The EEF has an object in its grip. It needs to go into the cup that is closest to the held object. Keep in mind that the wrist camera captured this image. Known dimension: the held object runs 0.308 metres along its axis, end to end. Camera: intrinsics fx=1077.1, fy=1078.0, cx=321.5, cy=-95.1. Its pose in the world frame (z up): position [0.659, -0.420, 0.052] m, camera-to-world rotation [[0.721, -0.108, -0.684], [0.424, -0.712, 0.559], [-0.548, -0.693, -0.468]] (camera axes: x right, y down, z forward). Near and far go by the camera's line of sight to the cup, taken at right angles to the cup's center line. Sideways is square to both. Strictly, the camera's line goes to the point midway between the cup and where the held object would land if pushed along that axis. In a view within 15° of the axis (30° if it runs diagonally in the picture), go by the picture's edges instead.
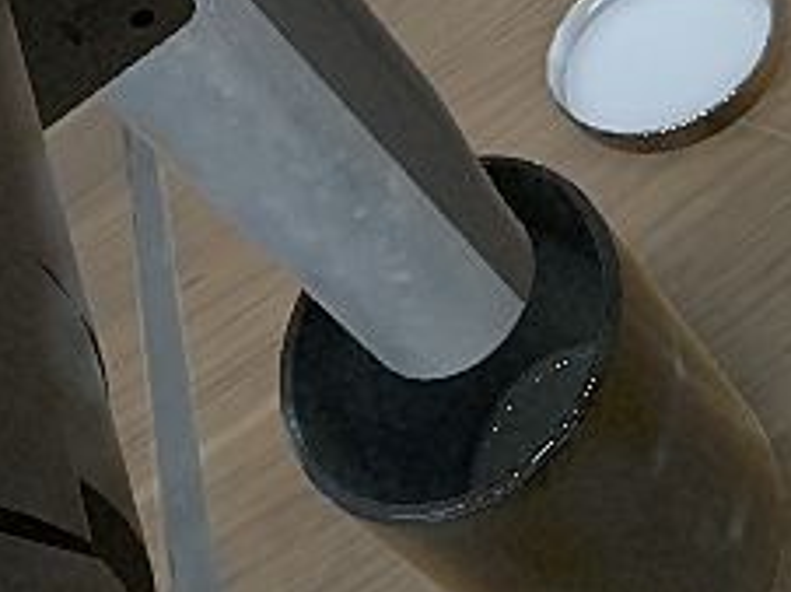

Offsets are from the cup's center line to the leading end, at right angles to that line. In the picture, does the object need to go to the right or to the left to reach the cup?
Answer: It needs to go to the left.

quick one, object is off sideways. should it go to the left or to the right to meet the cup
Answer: to the left

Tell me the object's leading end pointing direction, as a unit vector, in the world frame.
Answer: [0.00, 0.00, -1.00]

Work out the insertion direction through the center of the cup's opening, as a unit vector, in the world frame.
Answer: [0.00, 0.00, -1.00]

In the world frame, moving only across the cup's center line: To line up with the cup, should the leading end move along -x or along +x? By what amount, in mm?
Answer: -x, 3 mm

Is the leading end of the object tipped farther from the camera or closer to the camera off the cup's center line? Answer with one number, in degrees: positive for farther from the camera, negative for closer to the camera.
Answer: 0

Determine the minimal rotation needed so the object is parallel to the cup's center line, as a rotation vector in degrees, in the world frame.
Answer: [0, 0, 0]

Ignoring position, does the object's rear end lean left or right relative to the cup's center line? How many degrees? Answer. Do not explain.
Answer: 0 deg

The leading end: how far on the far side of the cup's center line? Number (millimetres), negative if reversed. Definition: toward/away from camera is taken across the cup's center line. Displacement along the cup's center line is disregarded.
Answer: 0
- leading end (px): [448, 287]
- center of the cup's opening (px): [435, 315]
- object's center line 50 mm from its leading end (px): [333, 164]
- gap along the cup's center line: 3 mm
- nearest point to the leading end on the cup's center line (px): [429, 309]
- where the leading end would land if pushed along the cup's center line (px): [454, 293]
